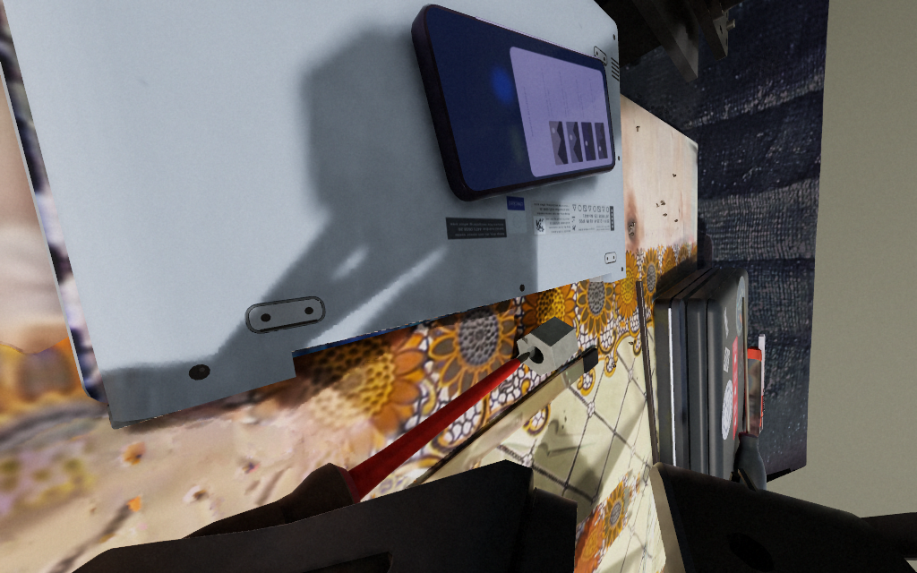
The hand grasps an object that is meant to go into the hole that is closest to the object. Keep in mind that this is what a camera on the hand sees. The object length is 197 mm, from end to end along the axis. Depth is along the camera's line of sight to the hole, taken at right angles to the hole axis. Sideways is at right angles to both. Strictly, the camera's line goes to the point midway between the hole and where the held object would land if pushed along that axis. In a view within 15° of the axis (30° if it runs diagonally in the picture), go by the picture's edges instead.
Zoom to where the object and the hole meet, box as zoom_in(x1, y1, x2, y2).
zoom_in(470, 310, 570, 410)
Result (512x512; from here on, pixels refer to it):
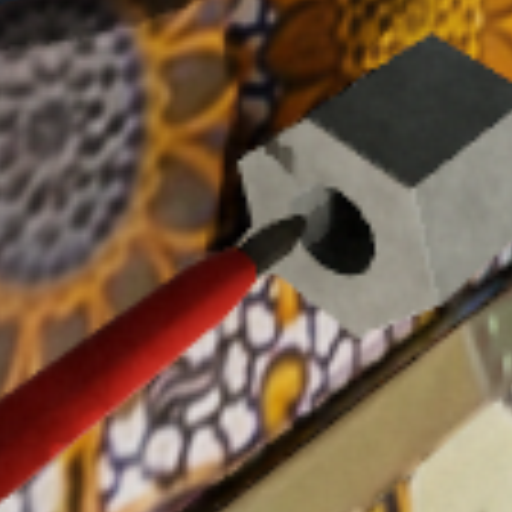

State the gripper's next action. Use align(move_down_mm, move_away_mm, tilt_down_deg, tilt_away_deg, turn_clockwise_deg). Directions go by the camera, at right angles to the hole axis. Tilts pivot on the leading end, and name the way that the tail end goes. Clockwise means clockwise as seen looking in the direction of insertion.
align(2.6, 2.4, 1, 10, 0)

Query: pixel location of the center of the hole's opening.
[331, 229]

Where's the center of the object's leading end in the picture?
[304, 219]

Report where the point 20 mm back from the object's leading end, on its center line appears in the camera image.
[205, 288]

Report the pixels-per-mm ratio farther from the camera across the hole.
5.8

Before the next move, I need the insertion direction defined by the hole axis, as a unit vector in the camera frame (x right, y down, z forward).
[0.75, -0.30, 0.58]

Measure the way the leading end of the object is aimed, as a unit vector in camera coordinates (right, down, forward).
[0.69, -0.19, 0.69]

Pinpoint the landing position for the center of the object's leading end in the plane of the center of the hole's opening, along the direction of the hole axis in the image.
[327, 202]

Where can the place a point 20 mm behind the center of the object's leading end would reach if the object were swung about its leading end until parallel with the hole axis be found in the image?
[190, 303]
